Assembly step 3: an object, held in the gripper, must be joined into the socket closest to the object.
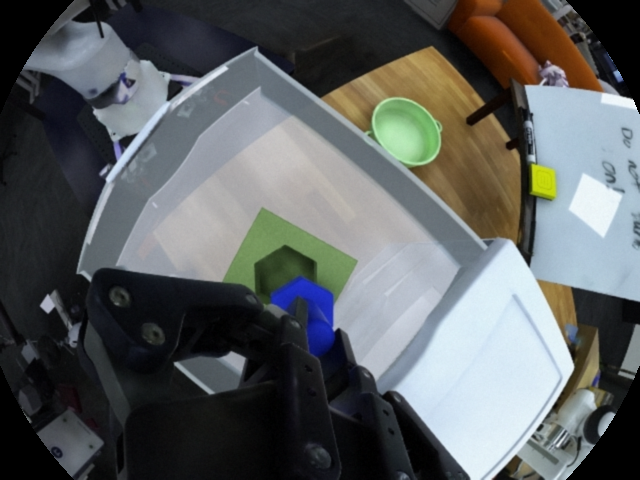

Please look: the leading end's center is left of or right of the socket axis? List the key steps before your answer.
Leading end at [300, 307], socket at [285, 280]
Gap along the axis ≈ 4.5 mm
Pushed straight in, it lands at [300, 306]
Its miss has a component of 14.6 px right
Scale that way ≈ 1.33 px/mm
Offset = 14.6 / 1.33 = 11.0 mm
=> Right
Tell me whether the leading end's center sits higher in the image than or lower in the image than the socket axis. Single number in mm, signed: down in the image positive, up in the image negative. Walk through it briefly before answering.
Leading end at [300, 307], socket at [285, 280]
Gap along the axis ≈ 4.5 mm
Pushed straight in, it lands at [300, 306]
Its miss has a component of 25.6 px down in the image
Scale that way ≈ 1.29 px/mm
Offset = 25.6 / 1.29 = 19.8 mm
=> +19.8
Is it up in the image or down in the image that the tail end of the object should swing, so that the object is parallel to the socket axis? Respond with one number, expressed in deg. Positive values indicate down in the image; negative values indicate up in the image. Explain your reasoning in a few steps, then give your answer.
Leading end at [300, 307]
50 mm back along its center line: [312, 335]
If it were straight, that would be at [303, 331]
The difference has a component of 4.9 px down in the image
At about 1.69 px/mm, that's 4.9 / 1.69 = 2.9 mm
Its tail end leans asin(2.9 / 50) = 3° that way, so its leading end points up in the image
=> -3
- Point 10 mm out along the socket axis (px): [285, 282]
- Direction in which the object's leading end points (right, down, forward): [-0.20, -0.03, 0.98]
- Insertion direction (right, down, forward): [-0.11, 0.03, 0.99]
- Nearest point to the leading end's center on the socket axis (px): [285, 281]
